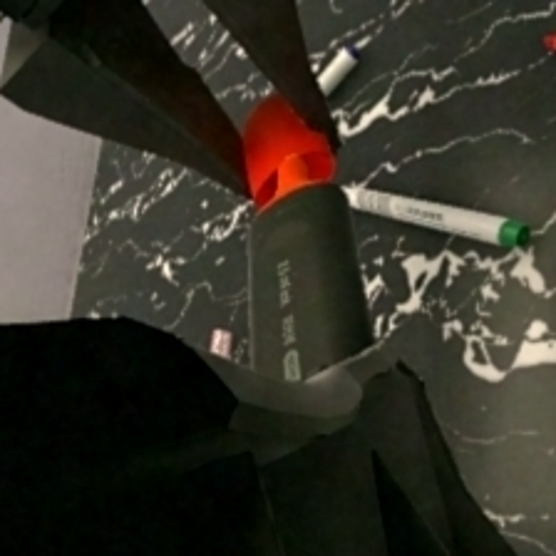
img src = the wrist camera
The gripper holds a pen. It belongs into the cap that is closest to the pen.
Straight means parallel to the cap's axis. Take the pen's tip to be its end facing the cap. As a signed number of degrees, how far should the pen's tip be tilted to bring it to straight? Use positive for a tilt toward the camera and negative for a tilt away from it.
+8°

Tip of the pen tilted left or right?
Right

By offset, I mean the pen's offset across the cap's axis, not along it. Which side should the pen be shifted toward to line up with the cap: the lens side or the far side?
the far side
